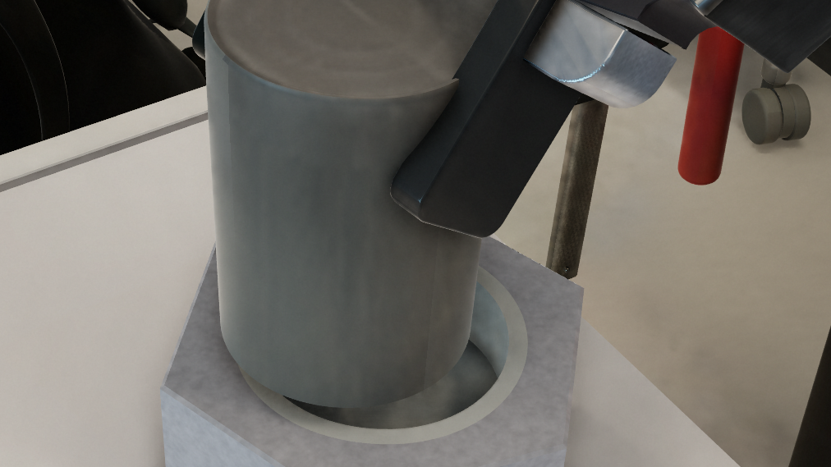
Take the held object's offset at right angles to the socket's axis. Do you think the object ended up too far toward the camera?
Yes
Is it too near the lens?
Yes
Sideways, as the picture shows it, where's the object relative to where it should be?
Too far left
